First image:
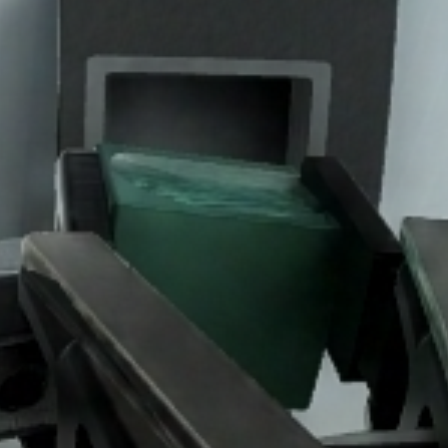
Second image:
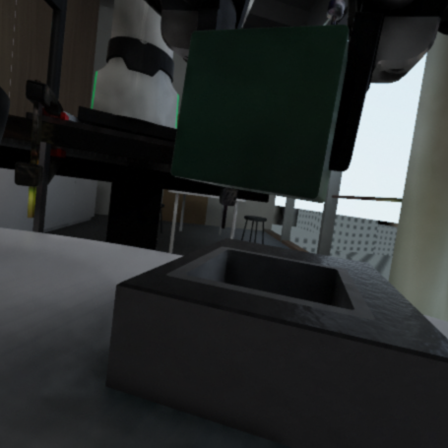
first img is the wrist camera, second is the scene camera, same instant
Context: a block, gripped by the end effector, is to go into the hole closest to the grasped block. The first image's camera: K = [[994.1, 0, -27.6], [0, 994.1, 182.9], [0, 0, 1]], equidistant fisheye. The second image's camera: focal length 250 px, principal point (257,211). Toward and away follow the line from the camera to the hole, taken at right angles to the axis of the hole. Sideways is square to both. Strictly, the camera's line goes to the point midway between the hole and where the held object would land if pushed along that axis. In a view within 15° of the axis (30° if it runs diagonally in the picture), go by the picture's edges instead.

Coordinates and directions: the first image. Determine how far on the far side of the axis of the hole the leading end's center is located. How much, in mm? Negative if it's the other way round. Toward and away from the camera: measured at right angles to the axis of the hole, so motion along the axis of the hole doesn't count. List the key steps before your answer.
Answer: The first image: leading end at (182,235), hole at (206,162)
The second image: leading end at (256,191), hole at (274,271)
Let g be the gap along the axis, d the offset away from the first image's camera, and s the offset to the right in the first image
s ≈ -10.1 mm
In the first image it looks 9.4 mm out along the axis: 0.31 g + 0.95 d + 0.08 s = 9.4
In the second image it looks 21.3 mm out along the axis: 0.96 g - 0.26 d + 0.1 s = 21.3
Solving: g = 24.0 mm, d = 2.9 mm
=> 2.9

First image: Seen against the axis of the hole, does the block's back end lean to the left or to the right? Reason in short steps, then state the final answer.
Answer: Leading end at (182,235)
30 mm back along its center line: (212,299)
If it were straight, that would be at (205,300)
The difference has a component of 6.3 px to the right
At about 6.46 px/mm, that's 6.3 / 6.46 = 1.0 mm
Its back end leans asin(1.0 / 30) = 2° that way, so its leading end points to the left
=> Right

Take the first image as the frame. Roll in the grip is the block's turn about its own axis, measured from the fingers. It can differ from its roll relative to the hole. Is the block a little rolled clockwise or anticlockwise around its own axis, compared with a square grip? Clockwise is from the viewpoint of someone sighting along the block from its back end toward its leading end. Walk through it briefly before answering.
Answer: Across its leading end, its midline runs from (82,223) to (278,246)
Square in the fingers, that would run from (81,233) to (279,236)
So it's rolled about 6° clockwise
=> Clockwise

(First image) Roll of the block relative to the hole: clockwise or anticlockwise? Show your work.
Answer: Across its leading end, its midline runs from (82,223) to (278,246)
Matched to the hole, that would run from (81,234) to (279,235)
So it's rolled about 7° clockwise
=> Clockwise

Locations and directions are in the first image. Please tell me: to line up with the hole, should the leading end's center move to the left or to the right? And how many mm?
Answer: Right, 10.1 mm
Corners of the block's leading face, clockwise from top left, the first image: (94,140), (294,166), (261,321), (70,302)
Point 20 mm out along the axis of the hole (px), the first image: (222,191)
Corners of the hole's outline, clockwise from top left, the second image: (184,274), (228,249), (337,269), (355,310)
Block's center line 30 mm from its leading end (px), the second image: (274,85)
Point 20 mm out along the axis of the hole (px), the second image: (283,208)
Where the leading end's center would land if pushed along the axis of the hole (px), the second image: (245,272)
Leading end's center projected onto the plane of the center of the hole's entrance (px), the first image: (167,195)

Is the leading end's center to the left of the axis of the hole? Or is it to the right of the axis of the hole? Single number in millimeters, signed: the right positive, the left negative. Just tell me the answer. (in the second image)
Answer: -8.6

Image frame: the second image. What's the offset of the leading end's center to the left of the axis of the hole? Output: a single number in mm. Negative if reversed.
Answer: 8.6
